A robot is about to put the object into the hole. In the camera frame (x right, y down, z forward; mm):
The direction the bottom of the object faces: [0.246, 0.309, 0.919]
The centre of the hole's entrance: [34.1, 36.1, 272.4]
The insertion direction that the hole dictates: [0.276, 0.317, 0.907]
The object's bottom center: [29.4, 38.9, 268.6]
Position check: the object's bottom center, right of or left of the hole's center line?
left
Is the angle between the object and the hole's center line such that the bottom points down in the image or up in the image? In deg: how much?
0.7° up
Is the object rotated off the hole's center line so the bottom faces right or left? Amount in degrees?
1.8° left
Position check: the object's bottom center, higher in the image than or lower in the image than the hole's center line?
lower
